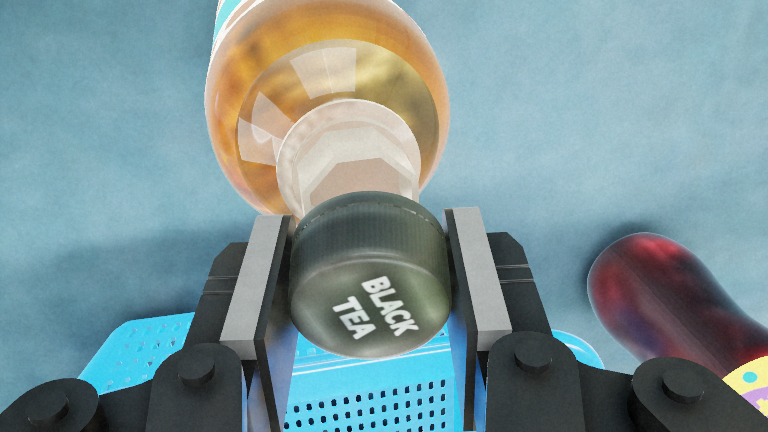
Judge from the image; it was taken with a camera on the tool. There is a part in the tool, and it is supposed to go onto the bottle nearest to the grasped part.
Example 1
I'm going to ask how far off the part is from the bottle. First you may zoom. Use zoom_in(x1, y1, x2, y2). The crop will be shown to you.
zoom_in(220, 110, 470, 360)
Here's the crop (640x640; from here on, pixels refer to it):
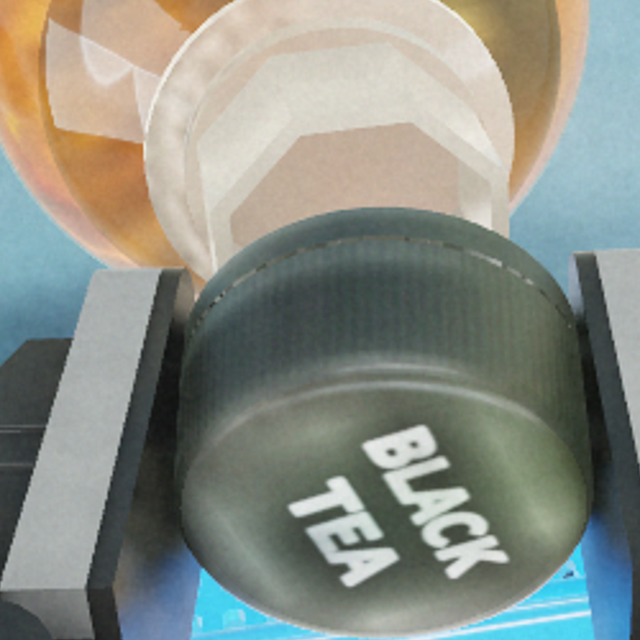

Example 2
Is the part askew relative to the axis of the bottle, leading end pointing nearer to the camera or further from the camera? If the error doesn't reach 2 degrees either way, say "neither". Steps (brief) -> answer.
Leading end at (382, 355)
10 mm back along its center line: (383, 453)
If it were straight, that would be at (405, 427)
The difference has a component of 20.6 px further from the camera
At about 11.49 px/mm, that's 20.6 / 11.49 = 1.8 mm
Its tail end leans asin(1.8 / 10) = 10° that way, so its leading end points nearer to the camera
=> Nearer

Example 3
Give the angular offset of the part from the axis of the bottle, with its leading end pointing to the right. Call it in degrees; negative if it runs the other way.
12

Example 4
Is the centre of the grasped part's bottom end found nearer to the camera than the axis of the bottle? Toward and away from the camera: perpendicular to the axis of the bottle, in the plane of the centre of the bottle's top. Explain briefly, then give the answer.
Leading end at (382, 355), bottle at (365, 247)
Gap along the axis ≈ 6.0 mm
Pushed straight on, it lands at (369, 317)
Its miss has a component of 67.5 px further from the camera
Scale that way ≈ 11.08 px/mm
Offset = 67.5 / 11.08 = 6.1 mm
=> No
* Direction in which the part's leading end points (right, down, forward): [-0.03, -0.67, 0.75]
